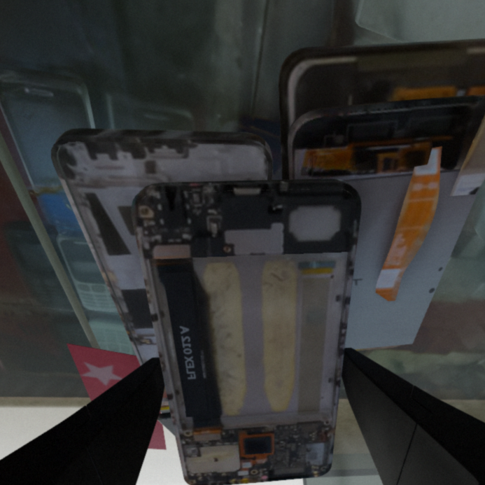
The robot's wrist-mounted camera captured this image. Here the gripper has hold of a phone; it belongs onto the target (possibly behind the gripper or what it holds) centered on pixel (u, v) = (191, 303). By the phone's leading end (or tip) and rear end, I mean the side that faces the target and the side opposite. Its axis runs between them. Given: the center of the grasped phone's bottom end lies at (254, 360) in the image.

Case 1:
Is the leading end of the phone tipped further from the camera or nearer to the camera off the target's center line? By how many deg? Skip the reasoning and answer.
Further, 19.1 degrees
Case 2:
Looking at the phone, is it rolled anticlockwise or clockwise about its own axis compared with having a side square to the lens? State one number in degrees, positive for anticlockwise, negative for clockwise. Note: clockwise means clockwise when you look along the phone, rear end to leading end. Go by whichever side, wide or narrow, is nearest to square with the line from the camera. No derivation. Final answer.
-0.4
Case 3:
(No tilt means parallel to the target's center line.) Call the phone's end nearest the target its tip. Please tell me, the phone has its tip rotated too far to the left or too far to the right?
Too far to the right.
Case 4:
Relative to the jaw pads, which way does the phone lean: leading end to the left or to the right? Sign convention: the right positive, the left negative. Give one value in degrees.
-0.1
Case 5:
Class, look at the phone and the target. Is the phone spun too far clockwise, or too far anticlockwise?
anticlockwise
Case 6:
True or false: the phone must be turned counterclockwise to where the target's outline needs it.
False
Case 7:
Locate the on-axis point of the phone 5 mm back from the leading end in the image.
(254, 368)
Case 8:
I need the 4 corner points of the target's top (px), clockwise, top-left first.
(37, 132), (276, 140), (260, 380), (148, 385)
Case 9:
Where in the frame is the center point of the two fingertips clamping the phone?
(257, 359)
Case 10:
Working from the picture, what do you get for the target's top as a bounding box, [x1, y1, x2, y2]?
[37, 132, 276, 385]
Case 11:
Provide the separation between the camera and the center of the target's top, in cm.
16.2 cm
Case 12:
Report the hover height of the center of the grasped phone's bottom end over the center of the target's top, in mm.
31 mm
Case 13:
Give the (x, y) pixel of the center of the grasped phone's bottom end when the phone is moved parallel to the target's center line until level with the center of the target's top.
(252, 299)
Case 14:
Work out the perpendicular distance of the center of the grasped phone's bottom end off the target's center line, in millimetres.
27 mm
